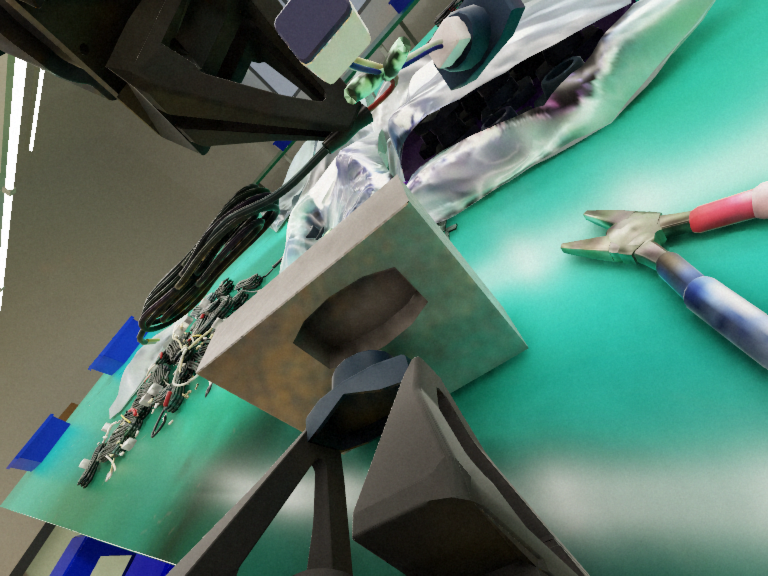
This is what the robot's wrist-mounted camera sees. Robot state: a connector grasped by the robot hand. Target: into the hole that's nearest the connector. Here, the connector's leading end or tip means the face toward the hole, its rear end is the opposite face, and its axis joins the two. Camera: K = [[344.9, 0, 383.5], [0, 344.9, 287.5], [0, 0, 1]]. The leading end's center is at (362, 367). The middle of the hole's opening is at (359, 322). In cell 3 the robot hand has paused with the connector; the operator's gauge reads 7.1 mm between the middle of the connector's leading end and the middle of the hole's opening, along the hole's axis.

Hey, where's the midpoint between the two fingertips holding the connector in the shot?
(372, 400)
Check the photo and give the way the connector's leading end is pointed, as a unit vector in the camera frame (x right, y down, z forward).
[-0.21, -0.66, 0.72]
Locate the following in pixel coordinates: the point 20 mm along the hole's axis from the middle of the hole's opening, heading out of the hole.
(360, 357)
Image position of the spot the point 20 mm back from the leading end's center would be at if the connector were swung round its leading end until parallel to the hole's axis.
(365, 407)
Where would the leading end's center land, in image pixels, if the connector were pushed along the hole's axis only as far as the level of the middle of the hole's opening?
(362, 355)
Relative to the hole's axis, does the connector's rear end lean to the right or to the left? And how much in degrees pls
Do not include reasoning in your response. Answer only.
right, 7°
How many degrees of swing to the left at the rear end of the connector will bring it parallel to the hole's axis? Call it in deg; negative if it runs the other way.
+7
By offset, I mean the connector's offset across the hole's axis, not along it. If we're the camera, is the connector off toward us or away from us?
away from us
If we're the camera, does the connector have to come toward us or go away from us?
toward us
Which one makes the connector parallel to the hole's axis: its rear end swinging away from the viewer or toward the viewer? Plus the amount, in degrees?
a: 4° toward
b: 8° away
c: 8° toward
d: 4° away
c
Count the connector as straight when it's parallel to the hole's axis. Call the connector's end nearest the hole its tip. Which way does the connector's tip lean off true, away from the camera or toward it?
Toward
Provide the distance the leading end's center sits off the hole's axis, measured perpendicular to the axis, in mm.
19 mm
